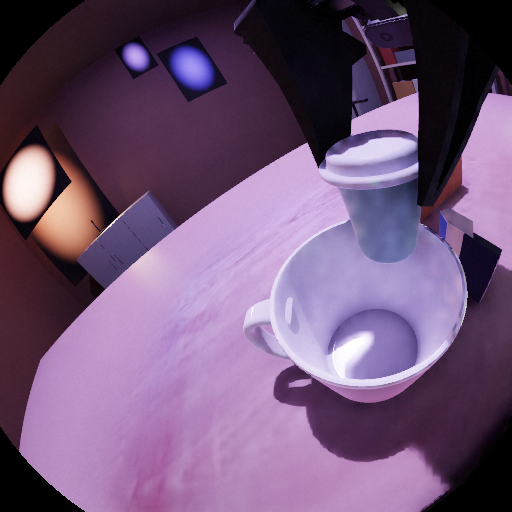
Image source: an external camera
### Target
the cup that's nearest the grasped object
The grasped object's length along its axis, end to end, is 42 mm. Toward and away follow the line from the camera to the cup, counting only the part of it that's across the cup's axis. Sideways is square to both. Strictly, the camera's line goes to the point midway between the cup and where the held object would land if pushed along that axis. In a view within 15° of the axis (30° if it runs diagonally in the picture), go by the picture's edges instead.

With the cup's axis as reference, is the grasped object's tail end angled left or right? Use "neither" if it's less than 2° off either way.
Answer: neither
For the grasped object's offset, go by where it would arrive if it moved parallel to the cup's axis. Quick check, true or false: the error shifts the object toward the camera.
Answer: False
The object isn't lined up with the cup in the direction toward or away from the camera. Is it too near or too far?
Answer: Too far
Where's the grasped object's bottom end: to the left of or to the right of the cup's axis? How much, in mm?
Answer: right, 11.1 mm
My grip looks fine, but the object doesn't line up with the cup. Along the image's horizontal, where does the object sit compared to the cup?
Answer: To the right of it.
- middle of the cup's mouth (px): (364, 277)
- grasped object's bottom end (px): (388, 243)
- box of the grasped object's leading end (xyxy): [360, 224, 416, 265]
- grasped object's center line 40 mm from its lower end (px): (371, 146)
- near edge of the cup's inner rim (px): (359, 380)
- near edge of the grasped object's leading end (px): (392, 265)
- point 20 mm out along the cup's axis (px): (356, 235)
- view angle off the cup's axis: 40°
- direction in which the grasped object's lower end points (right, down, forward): [0.45, 0.70, 0.55]
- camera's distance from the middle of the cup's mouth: 8.1 cm
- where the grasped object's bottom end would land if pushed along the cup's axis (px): (388, 245)
